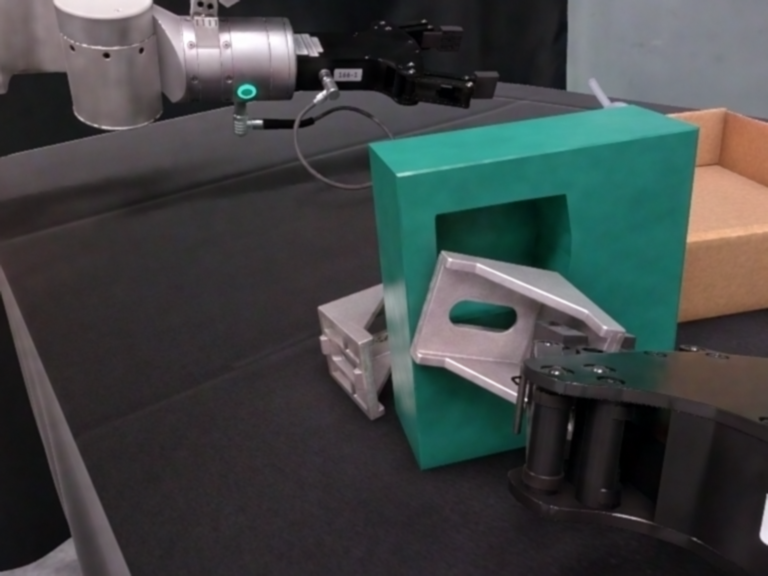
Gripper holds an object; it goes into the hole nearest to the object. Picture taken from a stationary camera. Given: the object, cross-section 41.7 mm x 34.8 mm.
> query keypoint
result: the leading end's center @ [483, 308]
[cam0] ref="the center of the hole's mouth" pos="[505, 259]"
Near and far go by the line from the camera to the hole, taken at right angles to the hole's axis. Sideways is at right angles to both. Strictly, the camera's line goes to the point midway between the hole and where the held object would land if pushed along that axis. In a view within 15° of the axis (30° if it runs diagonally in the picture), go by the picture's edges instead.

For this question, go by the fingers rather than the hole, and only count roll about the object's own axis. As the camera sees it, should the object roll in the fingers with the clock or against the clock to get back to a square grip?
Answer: against the clock
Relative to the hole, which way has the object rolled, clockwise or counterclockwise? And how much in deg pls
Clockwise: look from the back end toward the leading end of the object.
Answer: Clockwise, 20 degrees
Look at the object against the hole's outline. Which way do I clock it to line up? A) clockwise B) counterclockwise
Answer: B
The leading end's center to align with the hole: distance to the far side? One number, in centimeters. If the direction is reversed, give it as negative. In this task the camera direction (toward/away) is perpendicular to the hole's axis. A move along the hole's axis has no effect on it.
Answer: -0.79
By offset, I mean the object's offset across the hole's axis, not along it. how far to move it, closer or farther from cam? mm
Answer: closer, 7.9 mm
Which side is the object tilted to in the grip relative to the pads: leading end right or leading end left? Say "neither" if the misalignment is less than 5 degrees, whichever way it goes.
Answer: neither
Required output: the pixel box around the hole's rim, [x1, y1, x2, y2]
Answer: [434, 191, 573, 324]
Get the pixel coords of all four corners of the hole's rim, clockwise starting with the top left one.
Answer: [434, 214], [573, 191], [569, 298], [440, 324]
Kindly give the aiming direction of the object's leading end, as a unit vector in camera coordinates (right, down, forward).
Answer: [-0.22, -0.42, 0.88]
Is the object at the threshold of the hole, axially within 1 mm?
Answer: Yes
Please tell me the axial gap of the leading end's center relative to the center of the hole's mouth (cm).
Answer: 0.05 cm
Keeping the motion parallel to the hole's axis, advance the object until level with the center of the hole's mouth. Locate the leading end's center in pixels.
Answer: [482, 308]
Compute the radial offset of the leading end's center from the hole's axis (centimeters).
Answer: 1.71 cm
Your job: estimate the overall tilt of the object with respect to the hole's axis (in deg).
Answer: 0 degrees
